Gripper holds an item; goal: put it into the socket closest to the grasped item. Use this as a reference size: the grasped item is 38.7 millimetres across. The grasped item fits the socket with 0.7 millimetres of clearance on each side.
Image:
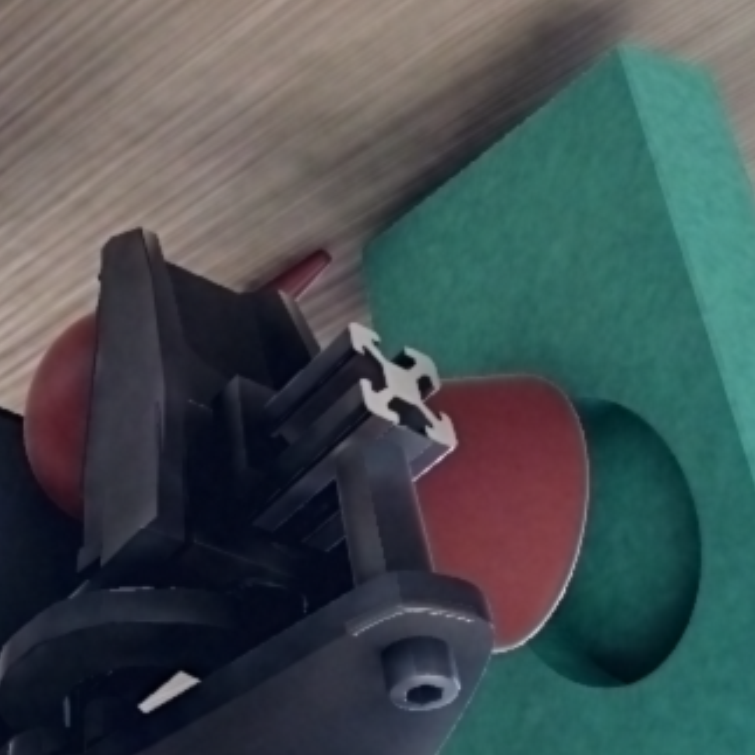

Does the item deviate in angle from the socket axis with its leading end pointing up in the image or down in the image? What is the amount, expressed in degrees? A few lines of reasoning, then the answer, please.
Leading end at (517, 512)
50 mm back along its center line: (181, 419)
If it were straight, that would be at (201, 480)
The difference has a component of 61.6 px up in the image
At about 7.78 px/mm, that's 61.6 / 7.78 = 7.9 mm
Its rear end leans asin(7.9 / 50) = 9° that way, so its leading end points down in the image
Answer: Down, 9 degrees

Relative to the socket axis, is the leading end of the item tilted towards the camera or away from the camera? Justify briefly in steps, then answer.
If it were straight, the item would be seen about 49° from end-on
It's seen about 63° from end-on
Its rear end leans 63 - 49 = 14° away from the camera, so its leading end points towards the camera
Answer: Towards

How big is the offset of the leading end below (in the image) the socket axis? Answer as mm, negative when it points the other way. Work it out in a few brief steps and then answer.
Leading end at (517, 512), socket at (584, 537)
Gap along the axis ≈ 12.2 mm
Pushed straight in, it lands at (584, 519)
Its miss has a component of 17.8 px up in the image
Scale that way ≈ 7.15 px/mm
Offset = 17.8 / 7.15 = 2.5 mm
Answer: -2.5

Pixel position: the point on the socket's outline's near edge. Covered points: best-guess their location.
(701, 549)

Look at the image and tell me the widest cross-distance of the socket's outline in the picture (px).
292 px

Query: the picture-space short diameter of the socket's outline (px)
209 px

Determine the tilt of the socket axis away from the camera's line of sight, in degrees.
46 degrees

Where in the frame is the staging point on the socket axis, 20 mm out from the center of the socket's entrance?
(472, 526)
